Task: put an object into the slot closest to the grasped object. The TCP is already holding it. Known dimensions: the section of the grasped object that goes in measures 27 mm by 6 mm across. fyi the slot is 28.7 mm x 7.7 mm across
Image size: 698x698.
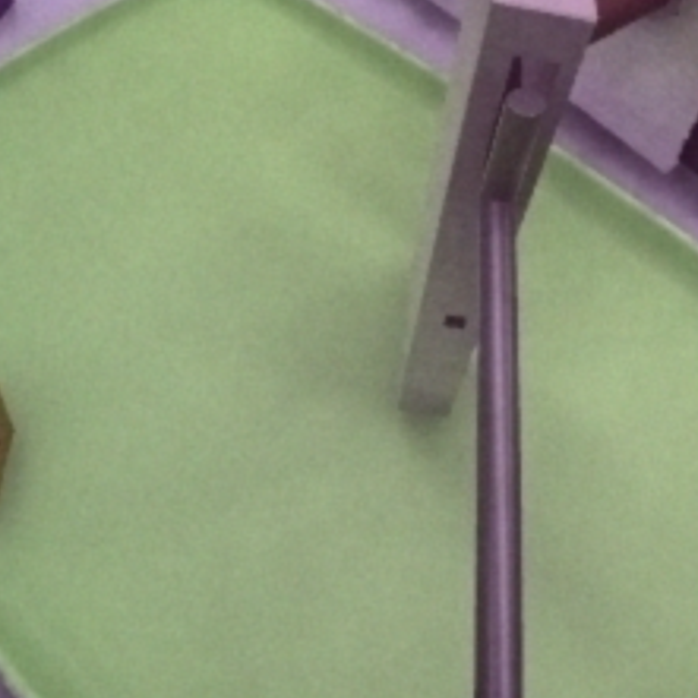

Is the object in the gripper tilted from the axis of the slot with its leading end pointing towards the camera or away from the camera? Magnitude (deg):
Towards, 3°
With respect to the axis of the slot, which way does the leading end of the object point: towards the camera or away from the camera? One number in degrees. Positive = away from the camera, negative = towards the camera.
-3
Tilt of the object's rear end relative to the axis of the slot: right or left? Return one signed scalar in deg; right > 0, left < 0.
2
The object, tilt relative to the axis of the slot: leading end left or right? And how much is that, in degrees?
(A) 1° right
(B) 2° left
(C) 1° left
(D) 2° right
B
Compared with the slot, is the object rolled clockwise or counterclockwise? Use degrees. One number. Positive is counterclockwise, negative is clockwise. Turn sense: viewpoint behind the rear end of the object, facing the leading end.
1
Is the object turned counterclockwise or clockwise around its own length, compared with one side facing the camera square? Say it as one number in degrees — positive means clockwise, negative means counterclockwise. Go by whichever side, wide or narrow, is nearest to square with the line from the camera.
12
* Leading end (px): x=508, y=146
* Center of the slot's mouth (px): x=517, y=123
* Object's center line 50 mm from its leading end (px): x=513, y=433
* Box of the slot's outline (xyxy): [483, 56, 558, 178]
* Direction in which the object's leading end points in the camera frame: [0.01, -0.85, 0.53]
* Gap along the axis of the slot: 5.8 mm
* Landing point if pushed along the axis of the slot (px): x=508, y=122
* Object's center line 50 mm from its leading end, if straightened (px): x=503, y=426
